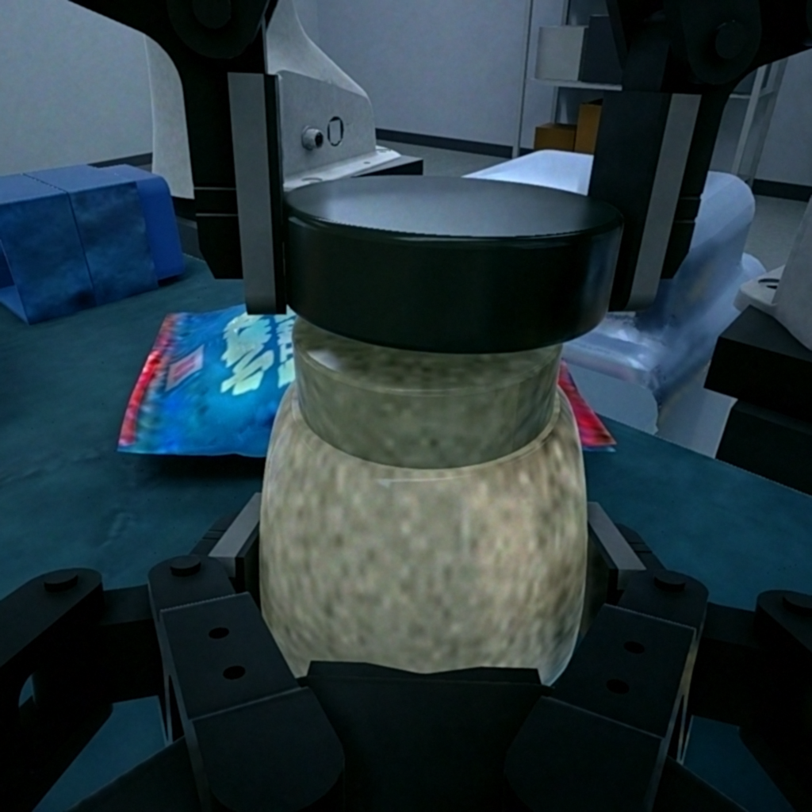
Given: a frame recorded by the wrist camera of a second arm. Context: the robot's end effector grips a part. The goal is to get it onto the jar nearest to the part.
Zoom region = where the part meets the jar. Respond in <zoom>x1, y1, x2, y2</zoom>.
<zoom>250, 20, 750, 520</zoom>
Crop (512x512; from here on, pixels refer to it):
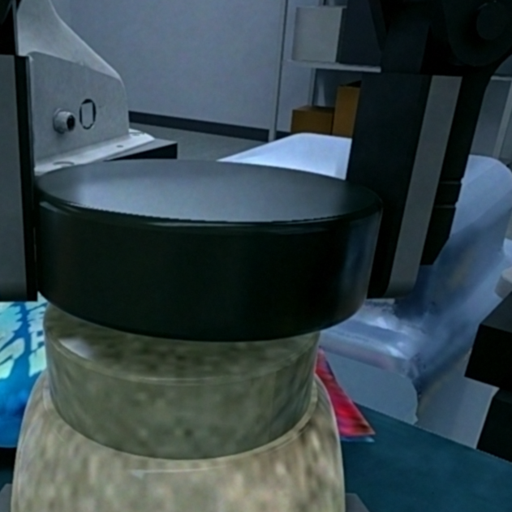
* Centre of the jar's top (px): (181,309)
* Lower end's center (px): (198,281)
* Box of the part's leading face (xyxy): [34, 240, 365, 345]
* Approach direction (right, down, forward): [0.00, 0.84, 0.54]
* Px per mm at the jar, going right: 5.0
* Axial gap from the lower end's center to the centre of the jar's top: 7 mm
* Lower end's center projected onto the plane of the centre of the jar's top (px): (196,317)
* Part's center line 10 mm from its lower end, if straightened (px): (200,229)

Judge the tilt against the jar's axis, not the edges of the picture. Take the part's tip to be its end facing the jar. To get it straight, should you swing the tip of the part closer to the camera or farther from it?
farther

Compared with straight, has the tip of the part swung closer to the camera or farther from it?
closer

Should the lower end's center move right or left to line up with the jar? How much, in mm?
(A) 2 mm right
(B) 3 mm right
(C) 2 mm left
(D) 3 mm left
D

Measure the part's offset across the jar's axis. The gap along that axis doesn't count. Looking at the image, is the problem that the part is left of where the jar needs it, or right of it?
It's right of it.

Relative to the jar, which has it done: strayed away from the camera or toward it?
toward

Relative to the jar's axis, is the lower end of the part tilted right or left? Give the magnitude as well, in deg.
2° left

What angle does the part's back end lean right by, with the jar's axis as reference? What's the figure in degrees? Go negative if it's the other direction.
+2
